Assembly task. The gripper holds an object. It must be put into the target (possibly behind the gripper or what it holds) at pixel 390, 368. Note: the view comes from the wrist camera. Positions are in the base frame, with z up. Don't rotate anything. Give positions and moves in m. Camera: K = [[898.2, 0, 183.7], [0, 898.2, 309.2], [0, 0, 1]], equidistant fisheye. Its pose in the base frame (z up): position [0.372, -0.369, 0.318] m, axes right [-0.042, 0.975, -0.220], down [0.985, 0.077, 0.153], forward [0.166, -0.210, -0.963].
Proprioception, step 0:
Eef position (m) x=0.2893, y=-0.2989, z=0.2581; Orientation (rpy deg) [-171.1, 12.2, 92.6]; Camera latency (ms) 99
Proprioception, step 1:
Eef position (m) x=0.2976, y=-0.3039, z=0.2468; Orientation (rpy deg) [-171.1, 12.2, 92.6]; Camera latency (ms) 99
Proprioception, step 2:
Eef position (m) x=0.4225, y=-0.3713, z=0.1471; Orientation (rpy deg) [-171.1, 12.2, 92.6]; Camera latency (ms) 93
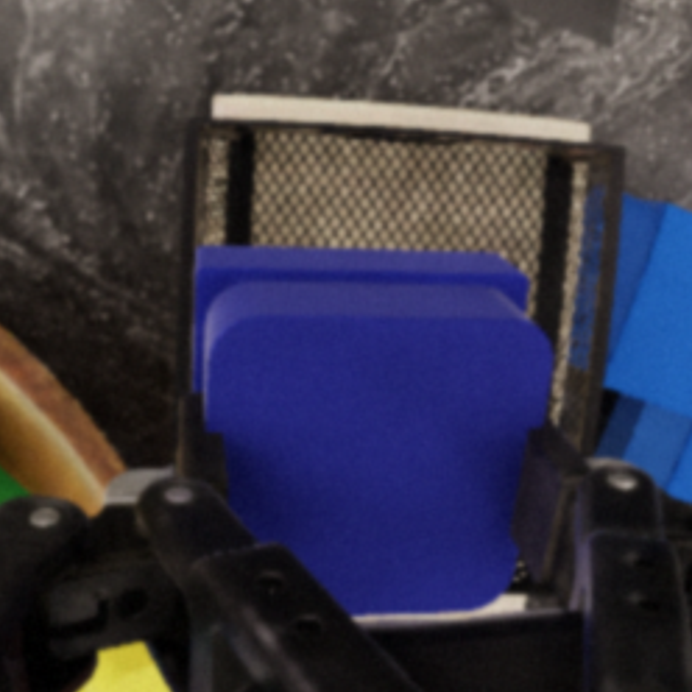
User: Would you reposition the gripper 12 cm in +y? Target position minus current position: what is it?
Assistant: x=0.0000, y=0.1200, z=0.0000
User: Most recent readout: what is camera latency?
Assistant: 93 ms
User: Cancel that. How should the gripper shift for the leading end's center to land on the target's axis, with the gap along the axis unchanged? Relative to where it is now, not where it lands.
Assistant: x=-0.0033, y=0.0102, z=0.0000
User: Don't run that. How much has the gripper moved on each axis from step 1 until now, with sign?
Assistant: x=0.1249, y=-0.0674, z=-0.0997
